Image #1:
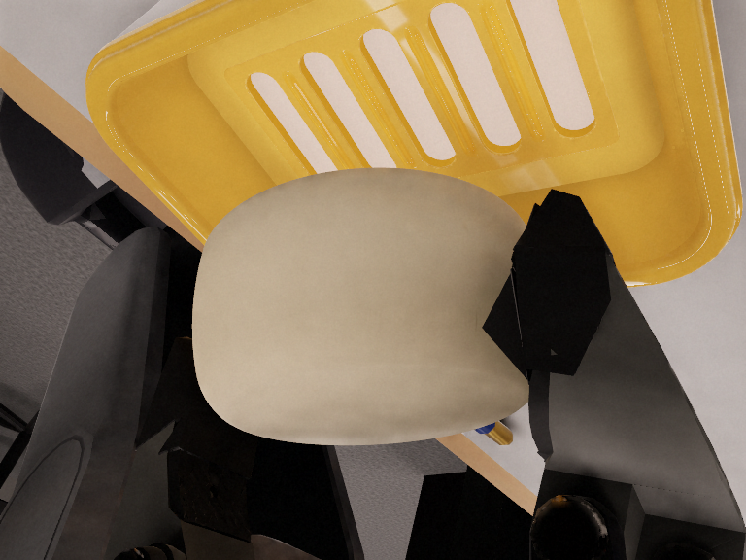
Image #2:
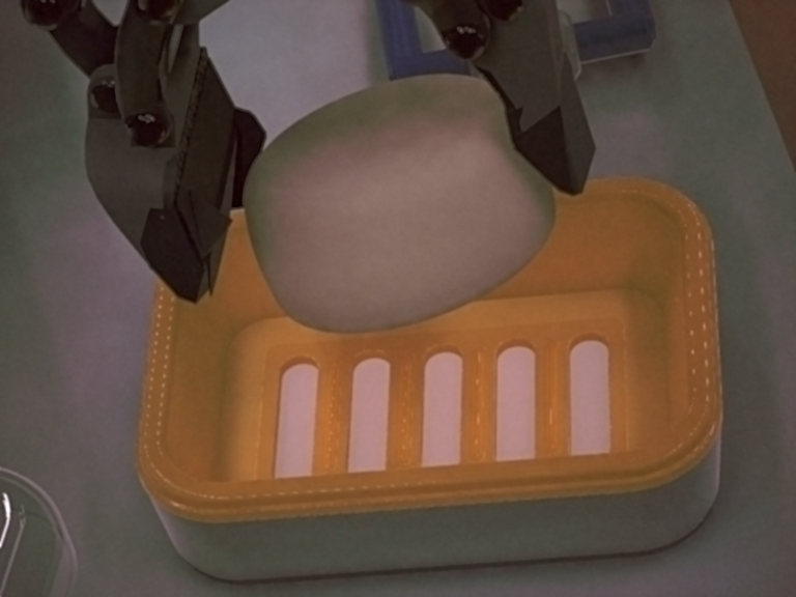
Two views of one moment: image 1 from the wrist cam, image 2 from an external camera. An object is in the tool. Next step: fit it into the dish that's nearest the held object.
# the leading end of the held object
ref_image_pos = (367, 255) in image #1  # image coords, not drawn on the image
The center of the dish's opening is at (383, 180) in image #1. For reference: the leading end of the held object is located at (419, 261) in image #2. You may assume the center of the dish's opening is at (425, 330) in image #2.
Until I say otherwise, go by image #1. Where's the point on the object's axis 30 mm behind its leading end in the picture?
(375, 397)
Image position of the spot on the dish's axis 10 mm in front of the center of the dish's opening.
(371, 213)
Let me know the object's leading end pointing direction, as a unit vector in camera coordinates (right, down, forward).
[-0.05, -0.89, 0.45]
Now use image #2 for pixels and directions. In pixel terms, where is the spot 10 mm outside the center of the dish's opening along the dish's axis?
(418, 300)
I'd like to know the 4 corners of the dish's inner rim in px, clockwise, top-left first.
(182, 227), (681, 183), (694, 445), (153, 487)
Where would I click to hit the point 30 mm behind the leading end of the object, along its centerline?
(377, 145)
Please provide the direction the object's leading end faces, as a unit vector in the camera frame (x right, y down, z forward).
[0.31, 0.85, 0.43]
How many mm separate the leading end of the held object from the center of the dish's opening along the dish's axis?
18 mm
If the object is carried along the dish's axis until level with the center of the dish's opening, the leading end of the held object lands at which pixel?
(430, 316)
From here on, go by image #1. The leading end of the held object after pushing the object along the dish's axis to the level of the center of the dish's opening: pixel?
(388, 195)
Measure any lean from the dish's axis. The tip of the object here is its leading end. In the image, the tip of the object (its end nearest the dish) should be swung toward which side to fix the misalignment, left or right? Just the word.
right
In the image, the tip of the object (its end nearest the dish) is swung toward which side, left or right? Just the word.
left
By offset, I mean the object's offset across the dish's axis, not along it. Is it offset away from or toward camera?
Away
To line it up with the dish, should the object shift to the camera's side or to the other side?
the camera's side
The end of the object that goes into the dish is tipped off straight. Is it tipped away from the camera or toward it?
toward
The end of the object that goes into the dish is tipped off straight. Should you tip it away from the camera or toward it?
away
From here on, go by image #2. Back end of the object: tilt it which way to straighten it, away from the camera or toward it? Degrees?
Toward the camera, 19.3°
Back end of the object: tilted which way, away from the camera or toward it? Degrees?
Away from the camera, 19.3°
